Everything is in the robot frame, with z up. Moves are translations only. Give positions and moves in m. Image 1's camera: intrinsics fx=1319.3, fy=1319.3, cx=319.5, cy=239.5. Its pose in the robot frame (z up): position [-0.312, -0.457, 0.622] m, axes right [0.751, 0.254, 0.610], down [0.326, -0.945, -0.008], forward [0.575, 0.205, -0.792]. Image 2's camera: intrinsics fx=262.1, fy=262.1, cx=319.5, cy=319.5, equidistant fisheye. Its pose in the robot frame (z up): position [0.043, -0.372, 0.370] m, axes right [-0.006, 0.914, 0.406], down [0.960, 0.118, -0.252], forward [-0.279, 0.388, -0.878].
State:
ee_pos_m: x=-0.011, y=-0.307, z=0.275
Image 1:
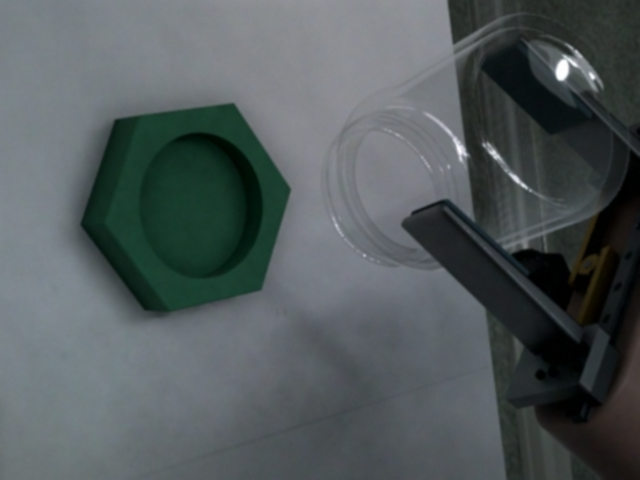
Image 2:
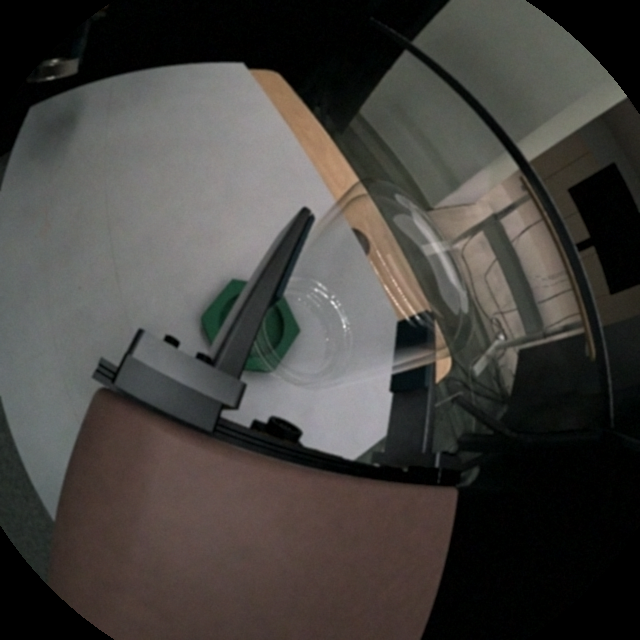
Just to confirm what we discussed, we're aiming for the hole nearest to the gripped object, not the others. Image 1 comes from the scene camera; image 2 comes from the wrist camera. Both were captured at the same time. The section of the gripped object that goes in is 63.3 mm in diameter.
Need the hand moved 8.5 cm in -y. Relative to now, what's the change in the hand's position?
x=0.000, y=-0.085, z=0.000
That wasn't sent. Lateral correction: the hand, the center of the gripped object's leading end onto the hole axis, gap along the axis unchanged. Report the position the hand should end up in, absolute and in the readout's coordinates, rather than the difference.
x=-0.040, y=-0.319, z=0.275
